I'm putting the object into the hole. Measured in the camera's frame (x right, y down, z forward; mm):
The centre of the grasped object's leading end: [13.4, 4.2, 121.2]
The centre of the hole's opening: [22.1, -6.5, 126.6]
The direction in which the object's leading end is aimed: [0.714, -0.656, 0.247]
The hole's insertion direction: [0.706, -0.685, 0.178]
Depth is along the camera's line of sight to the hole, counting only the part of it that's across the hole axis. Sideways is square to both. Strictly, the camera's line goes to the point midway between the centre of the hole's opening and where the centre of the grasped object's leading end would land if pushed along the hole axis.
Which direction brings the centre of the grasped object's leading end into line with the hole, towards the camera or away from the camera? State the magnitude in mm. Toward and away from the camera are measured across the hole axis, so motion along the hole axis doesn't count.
Away, 3 mm

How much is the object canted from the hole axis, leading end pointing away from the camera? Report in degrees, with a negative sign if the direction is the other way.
4

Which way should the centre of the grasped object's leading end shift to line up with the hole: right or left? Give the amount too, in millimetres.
Left, 2 mm
